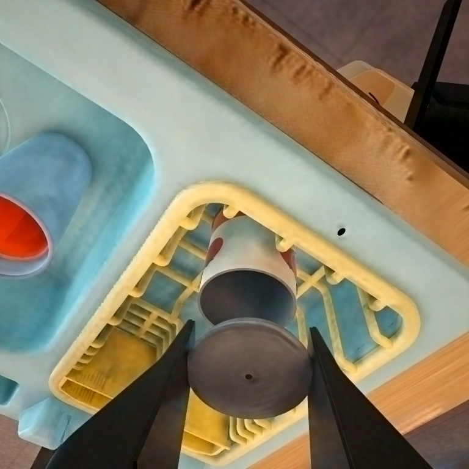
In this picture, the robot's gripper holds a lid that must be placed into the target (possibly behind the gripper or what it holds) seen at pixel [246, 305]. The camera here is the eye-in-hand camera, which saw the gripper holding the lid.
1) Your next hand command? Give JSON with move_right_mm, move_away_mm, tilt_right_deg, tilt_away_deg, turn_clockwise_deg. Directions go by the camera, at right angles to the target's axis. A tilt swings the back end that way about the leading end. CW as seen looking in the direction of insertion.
{"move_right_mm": -3.0, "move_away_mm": 6.8, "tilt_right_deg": 0, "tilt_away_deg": 9, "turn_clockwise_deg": 0}
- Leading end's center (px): (250, 361)
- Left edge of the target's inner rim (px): (199, 301)
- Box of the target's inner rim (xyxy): [200, 269, 294, 336]
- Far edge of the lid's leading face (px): (246, 400)
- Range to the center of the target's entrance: 19.8 cm
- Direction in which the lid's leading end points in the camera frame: [0.08, -0.46, 0.88]
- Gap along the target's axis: 35.4 mm
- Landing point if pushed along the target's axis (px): (254, 294)
